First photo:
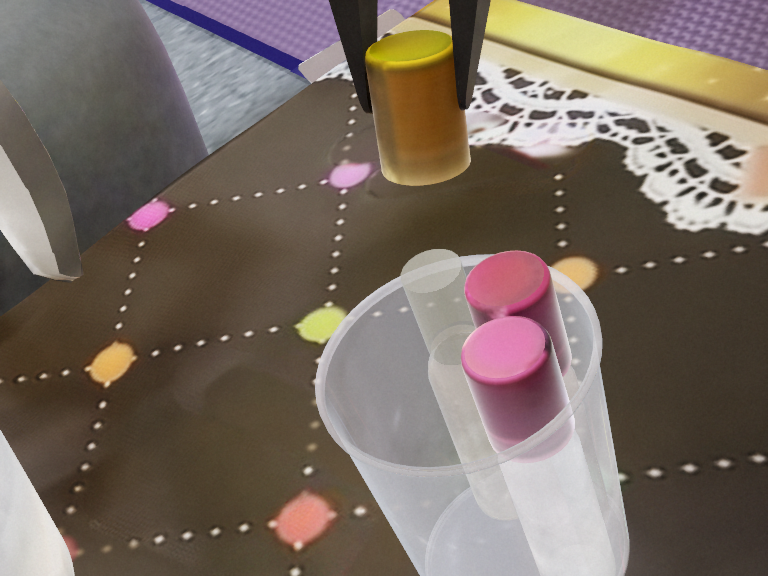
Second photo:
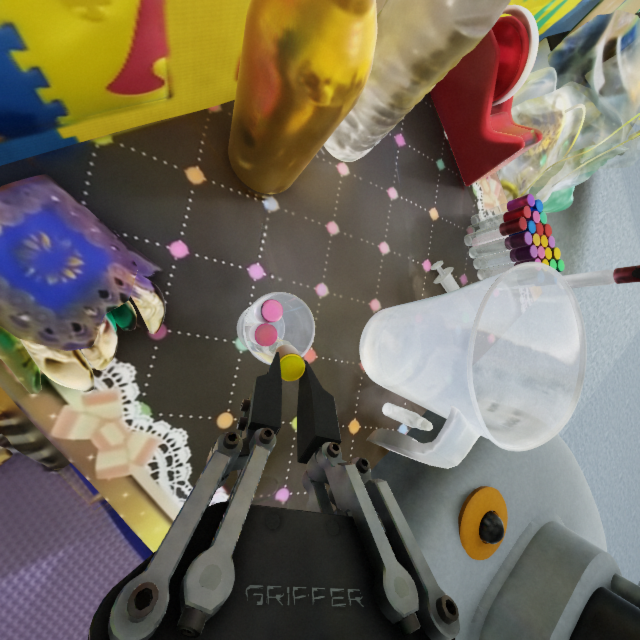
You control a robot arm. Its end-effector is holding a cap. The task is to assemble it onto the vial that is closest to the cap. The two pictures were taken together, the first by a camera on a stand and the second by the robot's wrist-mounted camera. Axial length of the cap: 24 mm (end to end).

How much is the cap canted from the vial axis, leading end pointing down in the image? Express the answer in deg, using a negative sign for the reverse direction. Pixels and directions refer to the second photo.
-12
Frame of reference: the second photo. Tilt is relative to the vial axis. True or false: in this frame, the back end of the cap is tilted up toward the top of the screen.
False
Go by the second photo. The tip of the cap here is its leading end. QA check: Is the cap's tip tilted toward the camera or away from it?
The tip is tilted 7° away from the camera.
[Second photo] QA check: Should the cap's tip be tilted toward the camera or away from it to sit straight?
The tip should be tilted 7° toward the camera.
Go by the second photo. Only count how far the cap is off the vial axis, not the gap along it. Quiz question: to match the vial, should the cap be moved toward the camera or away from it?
Away from it
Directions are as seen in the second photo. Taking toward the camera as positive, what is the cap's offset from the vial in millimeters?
4.4 mm
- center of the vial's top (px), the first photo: (430, 270)
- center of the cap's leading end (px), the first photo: (426, 164)
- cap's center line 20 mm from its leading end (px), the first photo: (412, 64)
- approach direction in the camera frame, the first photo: [0.28, 0.71, 0.65]
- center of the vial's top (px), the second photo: (284, 348)
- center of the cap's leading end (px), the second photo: (286, 356)
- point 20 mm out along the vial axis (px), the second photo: (293, 350)
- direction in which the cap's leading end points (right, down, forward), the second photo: [-0.25, -0.14, 0.96]
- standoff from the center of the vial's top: 22.1 mm
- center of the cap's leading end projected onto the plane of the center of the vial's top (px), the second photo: (276, 354)
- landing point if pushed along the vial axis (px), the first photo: (454, 250)
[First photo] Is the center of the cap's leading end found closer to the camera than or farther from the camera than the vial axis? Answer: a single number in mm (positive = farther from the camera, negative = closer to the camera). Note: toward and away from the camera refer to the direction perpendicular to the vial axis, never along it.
+3.3
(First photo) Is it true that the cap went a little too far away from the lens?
Yes
